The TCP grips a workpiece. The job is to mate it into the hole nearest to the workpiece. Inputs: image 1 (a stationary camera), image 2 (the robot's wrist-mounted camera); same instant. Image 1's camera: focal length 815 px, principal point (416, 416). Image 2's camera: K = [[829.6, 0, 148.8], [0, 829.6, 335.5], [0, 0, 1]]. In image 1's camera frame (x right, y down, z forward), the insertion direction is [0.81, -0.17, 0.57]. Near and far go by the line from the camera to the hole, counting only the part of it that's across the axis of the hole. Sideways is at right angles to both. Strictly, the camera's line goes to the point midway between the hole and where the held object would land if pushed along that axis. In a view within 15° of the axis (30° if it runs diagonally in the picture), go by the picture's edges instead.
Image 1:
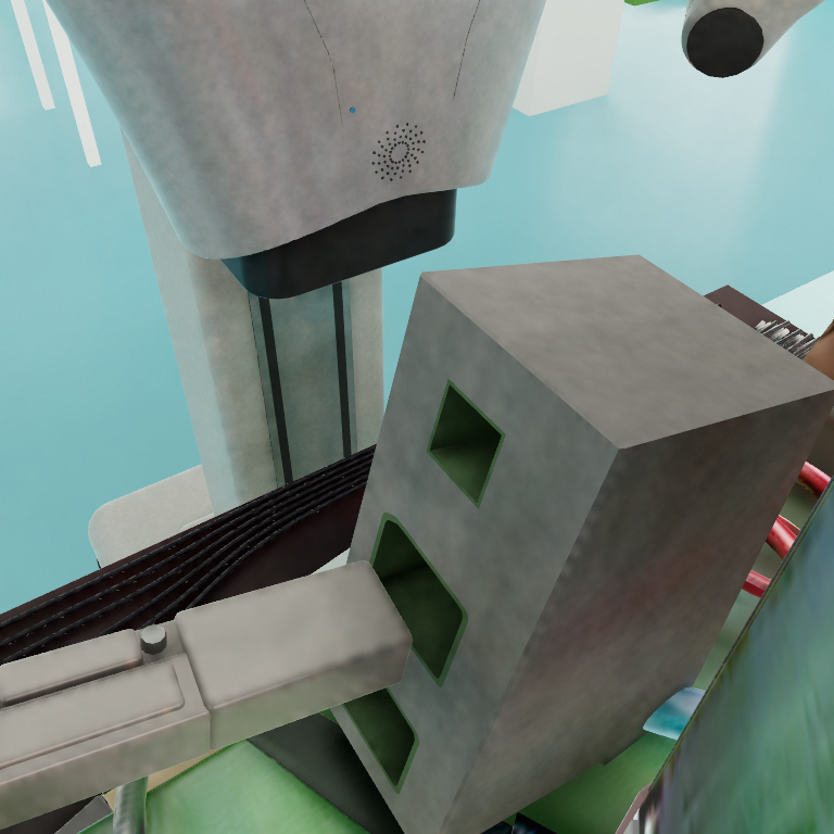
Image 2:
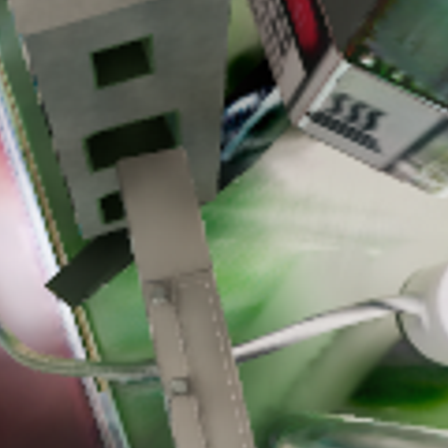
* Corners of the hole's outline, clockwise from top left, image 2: (85, 136), (175, 109), (176, 146), (93, 171)
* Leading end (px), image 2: (150, 161)
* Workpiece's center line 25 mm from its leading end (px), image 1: (240, 665)
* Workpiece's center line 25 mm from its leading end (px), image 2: (170, 252)
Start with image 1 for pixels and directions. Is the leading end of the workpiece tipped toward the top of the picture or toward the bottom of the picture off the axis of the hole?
Down
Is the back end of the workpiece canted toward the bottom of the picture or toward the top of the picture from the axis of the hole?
Up
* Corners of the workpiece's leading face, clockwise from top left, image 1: (368, 555), (417, 638), (405, 683), (360, 600)
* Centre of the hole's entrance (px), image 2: (132, 141)
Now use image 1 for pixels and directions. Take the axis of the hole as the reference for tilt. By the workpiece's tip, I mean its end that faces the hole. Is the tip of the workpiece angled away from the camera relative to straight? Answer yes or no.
no
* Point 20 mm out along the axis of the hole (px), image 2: (155, 208)
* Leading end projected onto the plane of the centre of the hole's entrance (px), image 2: (142, 138)
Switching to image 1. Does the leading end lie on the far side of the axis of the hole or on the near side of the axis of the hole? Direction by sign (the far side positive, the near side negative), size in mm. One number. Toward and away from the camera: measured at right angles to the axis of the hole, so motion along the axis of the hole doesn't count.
-1
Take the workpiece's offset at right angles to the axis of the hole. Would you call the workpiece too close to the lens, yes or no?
Yes
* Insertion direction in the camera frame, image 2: [-0.30, -0.91, 0.29]
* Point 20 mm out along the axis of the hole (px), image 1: (311, 631)
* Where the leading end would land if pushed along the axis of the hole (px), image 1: (420, 605)
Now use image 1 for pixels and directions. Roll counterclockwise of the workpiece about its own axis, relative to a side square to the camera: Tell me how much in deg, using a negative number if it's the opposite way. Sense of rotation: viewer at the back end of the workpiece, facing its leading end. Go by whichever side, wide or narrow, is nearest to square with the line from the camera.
32
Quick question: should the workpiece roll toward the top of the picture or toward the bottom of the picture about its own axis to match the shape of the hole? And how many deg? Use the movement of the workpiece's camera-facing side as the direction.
Up, 1°
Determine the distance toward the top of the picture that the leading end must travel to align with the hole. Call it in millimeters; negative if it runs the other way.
2
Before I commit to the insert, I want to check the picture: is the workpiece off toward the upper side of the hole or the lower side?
It's off toward the lower side in the picture.
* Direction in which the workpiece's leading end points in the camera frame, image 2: [-0.20, -0.96, 0.21]
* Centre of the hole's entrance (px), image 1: (412, 595)
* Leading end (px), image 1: (386, 618)
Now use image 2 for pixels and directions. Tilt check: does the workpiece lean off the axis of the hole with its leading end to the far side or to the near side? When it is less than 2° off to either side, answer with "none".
Near side
